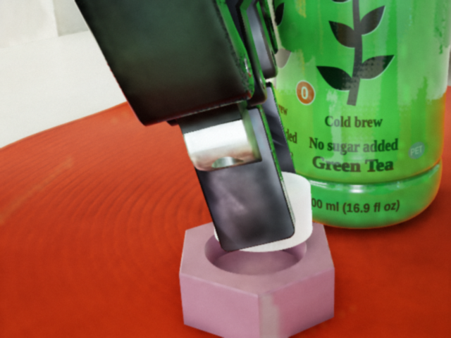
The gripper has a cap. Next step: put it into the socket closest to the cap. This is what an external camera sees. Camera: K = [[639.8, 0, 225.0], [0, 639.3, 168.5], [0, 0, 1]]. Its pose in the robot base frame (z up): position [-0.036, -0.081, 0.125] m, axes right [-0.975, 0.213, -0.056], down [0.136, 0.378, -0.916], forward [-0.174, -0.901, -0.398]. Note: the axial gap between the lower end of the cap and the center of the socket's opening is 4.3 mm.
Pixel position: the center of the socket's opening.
[255, 246]

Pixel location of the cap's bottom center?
[263, 233]

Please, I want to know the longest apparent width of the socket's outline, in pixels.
102 px

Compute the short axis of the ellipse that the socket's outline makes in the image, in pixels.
52 px

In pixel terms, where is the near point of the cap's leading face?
[264, 253]

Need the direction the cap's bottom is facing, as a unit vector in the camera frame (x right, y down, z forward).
[0.07, 0.96, 0.28]

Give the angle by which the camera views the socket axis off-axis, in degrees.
59 deg

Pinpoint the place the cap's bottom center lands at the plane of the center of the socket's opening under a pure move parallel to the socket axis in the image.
[263, 245]

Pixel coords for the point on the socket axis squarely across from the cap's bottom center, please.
[254, 234]

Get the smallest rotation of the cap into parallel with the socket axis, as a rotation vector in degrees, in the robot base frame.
[-7, 1, 0]

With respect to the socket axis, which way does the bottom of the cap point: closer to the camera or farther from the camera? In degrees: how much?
closer, 7 deg

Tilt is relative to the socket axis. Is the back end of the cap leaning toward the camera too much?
No

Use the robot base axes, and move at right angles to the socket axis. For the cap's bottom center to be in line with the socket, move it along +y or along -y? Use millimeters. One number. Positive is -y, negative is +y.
-0.1

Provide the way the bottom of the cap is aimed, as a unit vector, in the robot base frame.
[0.02, 0.13, -0.99]

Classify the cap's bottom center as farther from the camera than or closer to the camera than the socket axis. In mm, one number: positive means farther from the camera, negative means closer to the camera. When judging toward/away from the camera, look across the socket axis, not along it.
0.8

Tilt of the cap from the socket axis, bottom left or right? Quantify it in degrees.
right, 1 deg

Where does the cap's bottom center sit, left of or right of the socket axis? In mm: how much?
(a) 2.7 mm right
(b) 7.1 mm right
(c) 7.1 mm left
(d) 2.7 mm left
a

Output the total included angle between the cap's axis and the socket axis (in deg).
7 deg
